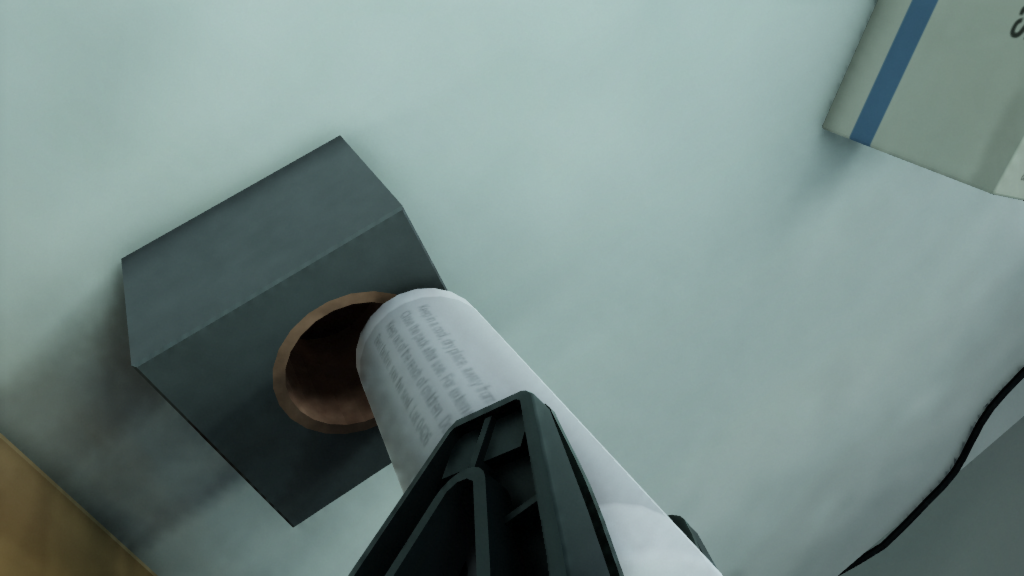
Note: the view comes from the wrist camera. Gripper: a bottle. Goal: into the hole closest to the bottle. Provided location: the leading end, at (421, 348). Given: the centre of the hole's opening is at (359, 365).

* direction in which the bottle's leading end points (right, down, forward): [-0.34, -0.29, 0.90]
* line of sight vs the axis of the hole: 38 deg
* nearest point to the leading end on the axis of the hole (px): (366, 379)
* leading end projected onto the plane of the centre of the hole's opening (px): (412, 335)
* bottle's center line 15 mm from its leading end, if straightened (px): (448, 389)

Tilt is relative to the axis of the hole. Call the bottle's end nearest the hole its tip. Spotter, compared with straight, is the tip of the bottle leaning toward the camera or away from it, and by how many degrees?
Away from the camera, 14°

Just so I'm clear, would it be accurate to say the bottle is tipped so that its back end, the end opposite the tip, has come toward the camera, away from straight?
Yes

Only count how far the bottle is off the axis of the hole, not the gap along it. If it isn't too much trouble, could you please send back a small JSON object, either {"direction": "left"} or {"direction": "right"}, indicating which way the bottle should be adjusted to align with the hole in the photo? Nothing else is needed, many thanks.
{"direction": "left"}
